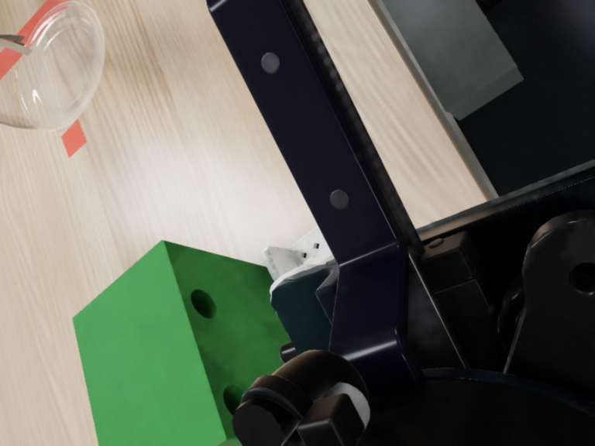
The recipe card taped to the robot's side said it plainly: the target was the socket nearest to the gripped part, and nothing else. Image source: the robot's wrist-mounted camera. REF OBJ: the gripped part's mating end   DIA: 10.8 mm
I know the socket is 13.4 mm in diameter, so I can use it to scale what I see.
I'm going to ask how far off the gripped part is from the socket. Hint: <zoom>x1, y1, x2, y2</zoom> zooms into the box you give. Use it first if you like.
<zoom>190, 320, 310, 440</zoom>
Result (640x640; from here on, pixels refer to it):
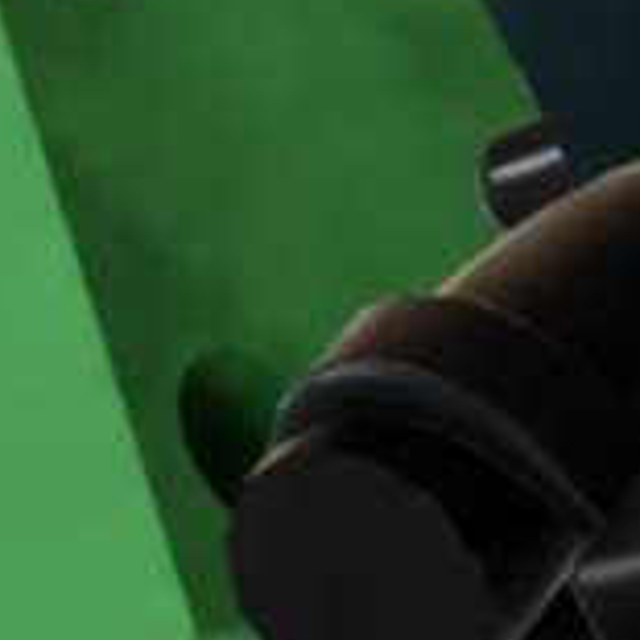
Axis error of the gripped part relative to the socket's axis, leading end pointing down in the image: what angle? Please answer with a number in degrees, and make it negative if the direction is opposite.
-13.2
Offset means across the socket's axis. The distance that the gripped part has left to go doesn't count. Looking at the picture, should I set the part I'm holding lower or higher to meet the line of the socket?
lower
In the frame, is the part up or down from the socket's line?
It's up from the line in the frame.
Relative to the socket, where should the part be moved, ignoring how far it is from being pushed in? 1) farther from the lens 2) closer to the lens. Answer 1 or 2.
1
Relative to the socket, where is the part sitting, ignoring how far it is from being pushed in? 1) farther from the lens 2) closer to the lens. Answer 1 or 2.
2
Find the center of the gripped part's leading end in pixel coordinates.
(493, 193)
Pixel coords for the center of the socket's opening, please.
(252, 439)
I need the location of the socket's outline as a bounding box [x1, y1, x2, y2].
[178, 347, 323, 534]
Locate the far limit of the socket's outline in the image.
(301, 405)
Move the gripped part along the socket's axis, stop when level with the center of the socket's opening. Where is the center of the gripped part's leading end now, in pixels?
(202, 390)
